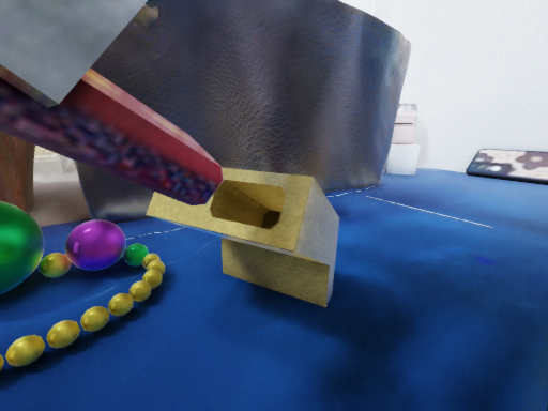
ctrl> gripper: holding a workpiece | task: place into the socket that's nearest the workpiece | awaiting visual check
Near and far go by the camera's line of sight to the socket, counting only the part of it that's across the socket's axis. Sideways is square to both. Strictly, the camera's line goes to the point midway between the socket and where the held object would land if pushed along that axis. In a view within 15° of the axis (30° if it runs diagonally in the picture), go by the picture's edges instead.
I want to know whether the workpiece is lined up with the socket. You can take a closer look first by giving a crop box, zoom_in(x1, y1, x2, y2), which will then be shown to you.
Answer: zoom_in(100, 20, 410, 330)
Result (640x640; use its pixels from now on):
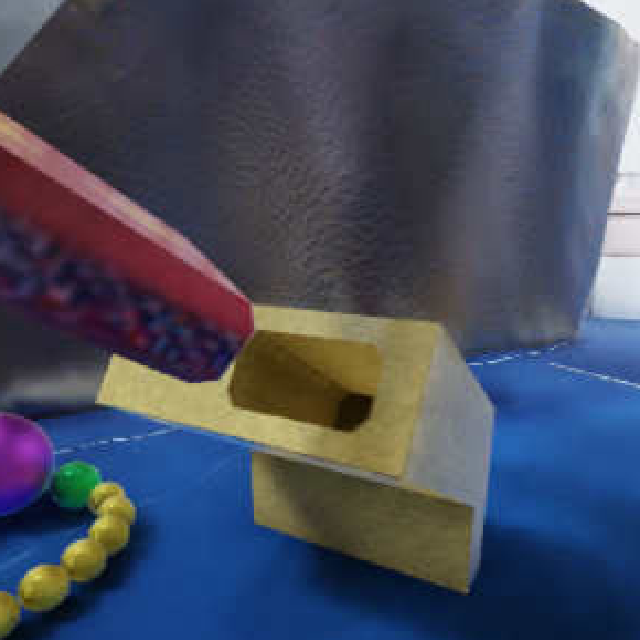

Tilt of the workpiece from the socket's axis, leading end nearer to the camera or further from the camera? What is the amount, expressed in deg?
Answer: 8.9° nearer

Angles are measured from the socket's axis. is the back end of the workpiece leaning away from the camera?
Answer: yes

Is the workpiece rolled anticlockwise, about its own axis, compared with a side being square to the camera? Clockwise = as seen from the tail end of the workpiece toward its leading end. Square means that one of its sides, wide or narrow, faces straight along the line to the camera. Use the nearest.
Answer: no

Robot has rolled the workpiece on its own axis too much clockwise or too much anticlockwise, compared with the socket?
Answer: clockwise
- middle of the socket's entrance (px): (300, 376)
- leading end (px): (202, 311)
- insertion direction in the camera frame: [0.39, 0.28, 0.88]
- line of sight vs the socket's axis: 34.6°
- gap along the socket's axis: 23.7 mm
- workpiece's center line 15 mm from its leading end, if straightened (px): (92, 243)
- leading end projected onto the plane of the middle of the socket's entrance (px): (302, 373)
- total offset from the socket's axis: 0.6 mm
